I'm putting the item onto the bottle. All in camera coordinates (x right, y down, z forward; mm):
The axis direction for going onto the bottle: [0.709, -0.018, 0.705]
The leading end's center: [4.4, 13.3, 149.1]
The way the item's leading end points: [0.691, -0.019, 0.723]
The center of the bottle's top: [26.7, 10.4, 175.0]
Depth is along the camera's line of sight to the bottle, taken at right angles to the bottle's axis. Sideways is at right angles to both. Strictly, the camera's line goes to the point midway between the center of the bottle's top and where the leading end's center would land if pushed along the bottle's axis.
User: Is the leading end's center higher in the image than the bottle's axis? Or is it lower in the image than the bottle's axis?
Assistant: Lower

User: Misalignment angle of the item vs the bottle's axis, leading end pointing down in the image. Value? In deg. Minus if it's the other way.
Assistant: 0

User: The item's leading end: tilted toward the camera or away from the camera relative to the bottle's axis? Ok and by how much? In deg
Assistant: Away, 1°

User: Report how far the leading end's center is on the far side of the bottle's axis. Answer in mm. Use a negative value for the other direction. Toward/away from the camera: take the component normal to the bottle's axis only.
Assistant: -2.3
